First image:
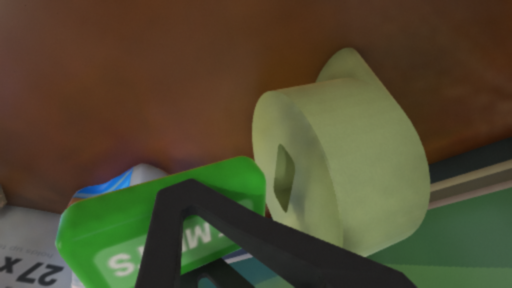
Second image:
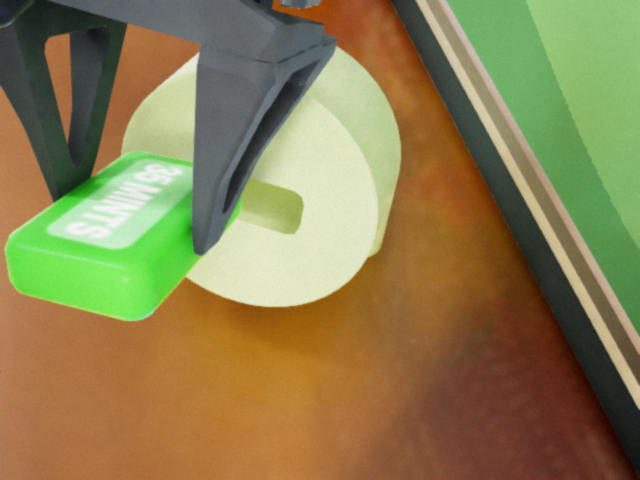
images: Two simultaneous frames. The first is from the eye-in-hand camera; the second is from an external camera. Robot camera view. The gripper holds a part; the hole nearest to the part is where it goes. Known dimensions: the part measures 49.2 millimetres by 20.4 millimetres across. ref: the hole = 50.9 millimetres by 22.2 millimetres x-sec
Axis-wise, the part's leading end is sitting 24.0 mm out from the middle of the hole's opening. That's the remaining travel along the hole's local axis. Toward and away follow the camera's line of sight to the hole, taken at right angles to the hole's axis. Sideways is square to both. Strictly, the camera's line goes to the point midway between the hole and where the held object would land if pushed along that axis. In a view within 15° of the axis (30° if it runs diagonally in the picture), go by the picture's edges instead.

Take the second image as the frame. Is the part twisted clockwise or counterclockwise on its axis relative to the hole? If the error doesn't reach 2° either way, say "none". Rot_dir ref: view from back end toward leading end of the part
counterclockwise

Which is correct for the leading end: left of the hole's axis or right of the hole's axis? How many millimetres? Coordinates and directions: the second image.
left, 22.4 mm

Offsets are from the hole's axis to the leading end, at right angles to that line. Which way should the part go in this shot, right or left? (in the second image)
It should go right.

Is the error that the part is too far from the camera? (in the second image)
No

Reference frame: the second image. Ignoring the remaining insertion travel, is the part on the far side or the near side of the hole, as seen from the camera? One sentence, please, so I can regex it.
It is on the near side.

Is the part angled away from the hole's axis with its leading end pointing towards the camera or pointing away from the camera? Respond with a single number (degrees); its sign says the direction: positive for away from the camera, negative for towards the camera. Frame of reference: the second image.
3

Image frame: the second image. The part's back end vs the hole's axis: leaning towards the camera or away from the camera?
towards

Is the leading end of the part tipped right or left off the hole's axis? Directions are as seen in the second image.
right

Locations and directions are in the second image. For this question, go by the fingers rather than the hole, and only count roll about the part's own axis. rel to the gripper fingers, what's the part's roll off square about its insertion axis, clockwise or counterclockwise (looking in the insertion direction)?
counterclockwise
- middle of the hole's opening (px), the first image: (282, 180)
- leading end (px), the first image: (259, 197)
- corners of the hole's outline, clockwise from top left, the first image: (278, 139), (296, 164), (286, 216), (272, 191)
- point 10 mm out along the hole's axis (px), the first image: (268, 184)
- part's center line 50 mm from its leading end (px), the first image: (158, 233)
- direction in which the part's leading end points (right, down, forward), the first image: [0.90, -0.24, 0.38]
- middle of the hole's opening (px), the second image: (244, 199)
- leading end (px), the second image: (188, 179)
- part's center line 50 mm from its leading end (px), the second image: (120, 239)
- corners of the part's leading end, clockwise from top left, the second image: (137, 148), (240, 169), (239, 210), (139, 189)
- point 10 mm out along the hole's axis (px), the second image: (236, 211)
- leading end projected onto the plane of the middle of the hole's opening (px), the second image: (211, 152)
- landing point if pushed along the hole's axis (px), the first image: (300, 184)

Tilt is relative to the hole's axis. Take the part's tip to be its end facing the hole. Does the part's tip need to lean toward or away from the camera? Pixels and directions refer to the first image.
It needs to lean toward the camera.
